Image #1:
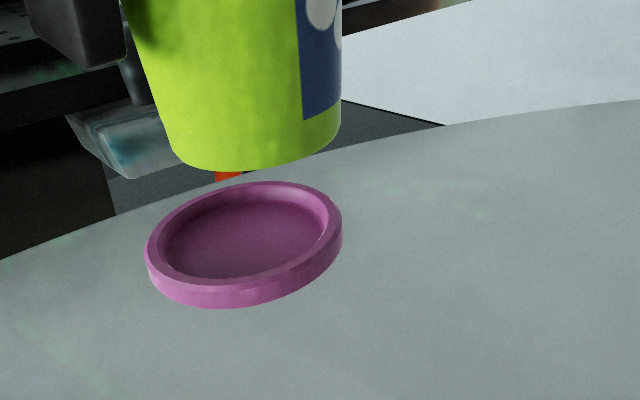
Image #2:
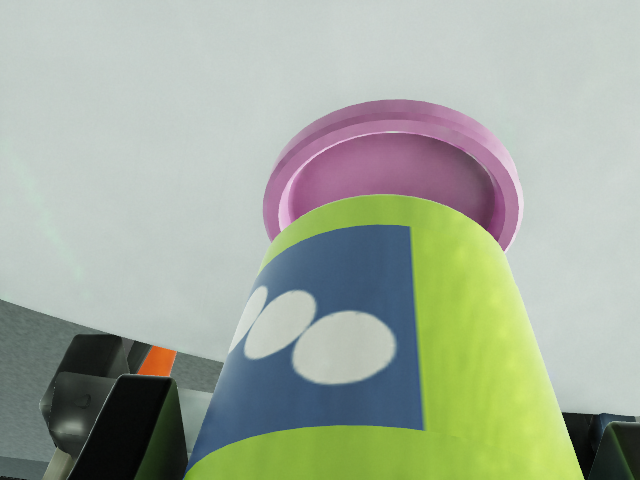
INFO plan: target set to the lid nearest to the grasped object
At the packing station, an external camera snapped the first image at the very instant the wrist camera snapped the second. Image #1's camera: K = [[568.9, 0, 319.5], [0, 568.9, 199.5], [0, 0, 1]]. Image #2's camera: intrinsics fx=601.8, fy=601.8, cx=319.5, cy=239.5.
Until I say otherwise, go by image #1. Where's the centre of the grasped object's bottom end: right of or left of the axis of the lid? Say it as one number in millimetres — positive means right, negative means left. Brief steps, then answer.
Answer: Leading end at (258, 135), lid at (243, 225)
Gap along the axis ≈ 25.9 mm
Pushed straight in, it lands at (273, 237)
Its miss has a component of 27.2 px right
Scale that way ≈ 4.16 px/mm
Offset = 27.2 / 4.16 = 6.5 mm
=> 6.5
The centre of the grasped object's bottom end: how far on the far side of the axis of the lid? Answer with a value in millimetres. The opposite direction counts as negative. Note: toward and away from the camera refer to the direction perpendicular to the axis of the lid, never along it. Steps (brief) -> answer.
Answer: Image #1: leading end at (258, 135), lid at (243, 225)
Image #2: leading end at (381, 282), lid at (388, 223)
Let g be the gap along the axis, d the offset away from image #1's camera, and s the offset to the right in image #1
s ≈ 6.5 mm
In image #1 it looks 18.4 mm out along the axis: 0.87 g + 0.49 d - 0.01 s = 18.4
In image #2 it looks -0.6 mm across the axis (right is positive): -0.58 d - 0.82 s = -0.6
Solving: g = 25.8 mm, d = -8.2 mm
=> -8.2
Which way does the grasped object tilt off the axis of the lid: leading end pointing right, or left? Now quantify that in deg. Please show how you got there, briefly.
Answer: Leading end at (258, 135)
20 mm back along its center line: (244, 41)
If it were straight, that would be at (243, 41)
The difference has a component of 0.3 px right
At about 5.06 px/mm, that's 0.3 / 5.06 = 0.1 mm
Its rear end leans asin(0.1 / 20) = 0° that way
=> 0 degrees
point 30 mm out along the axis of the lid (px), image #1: (223, 109)
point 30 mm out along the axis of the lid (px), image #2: (382, 346)
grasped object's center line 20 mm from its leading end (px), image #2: (374, 394)
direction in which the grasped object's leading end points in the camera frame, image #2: [0.12, -0.67, 0.73]
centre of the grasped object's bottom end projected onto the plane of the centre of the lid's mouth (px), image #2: (387, 180)
